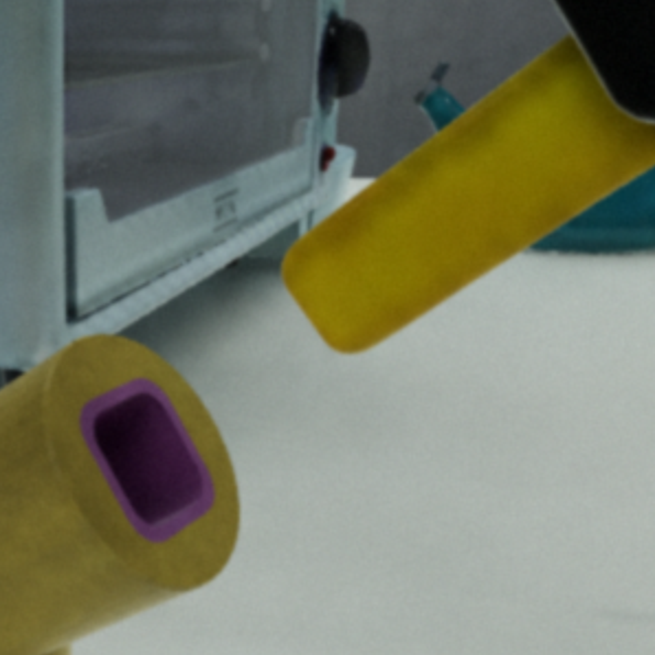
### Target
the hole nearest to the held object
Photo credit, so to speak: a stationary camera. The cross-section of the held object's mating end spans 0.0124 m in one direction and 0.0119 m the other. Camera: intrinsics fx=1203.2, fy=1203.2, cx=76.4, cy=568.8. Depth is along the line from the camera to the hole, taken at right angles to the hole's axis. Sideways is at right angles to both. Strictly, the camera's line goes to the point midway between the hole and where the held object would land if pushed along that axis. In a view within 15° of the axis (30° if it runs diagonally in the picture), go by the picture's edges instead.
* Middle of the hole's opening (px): (150, 457)
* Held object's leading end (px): (318, 303)
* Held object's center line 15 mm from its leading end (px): (453, 208)
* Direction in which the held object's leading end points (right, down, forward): [-0.65, 0.40, 0.65]
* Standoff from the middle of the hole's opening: 26 mm
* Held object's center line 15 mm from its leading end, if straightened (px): (459, 220)
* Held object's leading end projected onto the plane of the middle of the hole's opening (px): (125, 417)

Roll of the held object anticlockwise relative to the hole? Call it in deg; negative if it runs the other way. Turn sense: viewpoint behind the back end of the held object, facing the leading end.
7

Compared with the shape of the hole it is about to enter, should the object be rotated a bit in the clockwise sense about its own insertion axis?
Yes

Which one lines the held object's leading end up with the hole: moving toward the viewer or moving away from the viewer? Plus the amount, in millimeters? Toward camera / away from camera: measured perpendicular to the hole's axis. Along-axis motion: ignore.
0 mm
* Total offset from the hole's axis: 5 mm
